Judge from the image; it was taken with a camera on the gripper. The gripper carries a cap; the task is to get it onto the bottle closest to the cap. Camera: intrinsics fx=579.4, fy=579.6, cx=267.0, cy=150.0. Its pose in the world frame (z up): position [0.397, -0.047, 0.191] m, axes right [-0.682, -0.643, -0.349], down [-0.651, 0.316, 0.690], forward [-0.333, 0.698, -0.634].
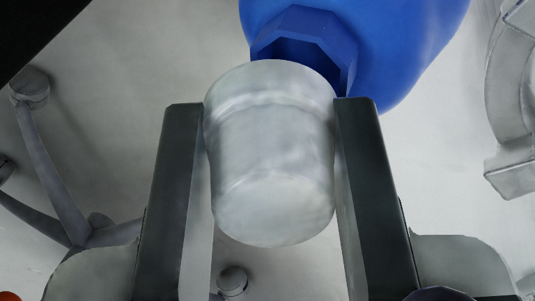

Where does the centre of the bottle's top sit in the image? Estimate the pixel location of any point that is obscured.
x=297, y=75
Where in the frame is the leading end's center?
x=270, y=112
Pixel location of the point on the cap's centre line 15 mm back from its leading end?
x=272, y=173
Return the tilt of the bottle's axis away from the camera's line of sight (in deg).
43
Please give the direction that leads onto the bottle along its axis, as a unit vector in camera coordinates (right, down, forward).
[0.35, -0.69, 0.63]
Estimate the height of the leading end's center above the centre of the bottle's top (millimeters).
6.3
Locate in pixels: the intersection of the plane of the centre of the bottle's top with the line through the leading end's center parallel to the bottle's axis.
x=281, y=90
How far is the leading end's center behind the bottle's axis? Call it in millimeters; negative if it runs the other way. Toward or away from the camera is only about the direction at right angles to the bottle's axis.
5.4
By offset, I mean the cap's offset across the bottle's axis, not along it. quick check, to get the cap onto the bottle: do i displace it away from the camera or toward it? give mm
toward the camera, 5.4 mm
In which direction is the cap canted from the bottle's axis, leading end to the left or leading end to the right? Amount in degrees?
20° left
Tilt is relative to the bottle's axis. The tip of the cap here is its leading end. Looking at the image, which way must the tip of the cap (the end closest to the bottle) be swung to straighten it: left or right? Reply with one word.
right
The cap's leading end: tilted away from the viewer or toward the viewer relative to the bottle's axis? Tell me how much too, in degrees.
8° away
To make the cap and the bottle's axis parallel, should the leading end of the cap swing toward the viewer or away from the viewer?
toward
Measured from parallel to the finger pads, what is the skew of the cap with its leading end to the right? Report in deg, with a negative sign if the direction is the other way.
-1
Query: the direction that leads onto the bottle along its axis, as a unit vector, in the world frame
[0.00, 0.00, -1.00]
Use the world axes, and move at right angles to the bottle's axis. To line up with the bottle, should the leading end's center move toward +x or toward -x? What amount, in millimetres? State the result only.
1.1 mm +x
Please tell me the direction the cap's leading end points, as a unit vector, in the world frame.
[0.26, 0.27, -0.93]
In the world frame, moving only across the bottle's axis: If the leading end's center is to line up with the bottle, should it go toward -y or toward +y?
-y
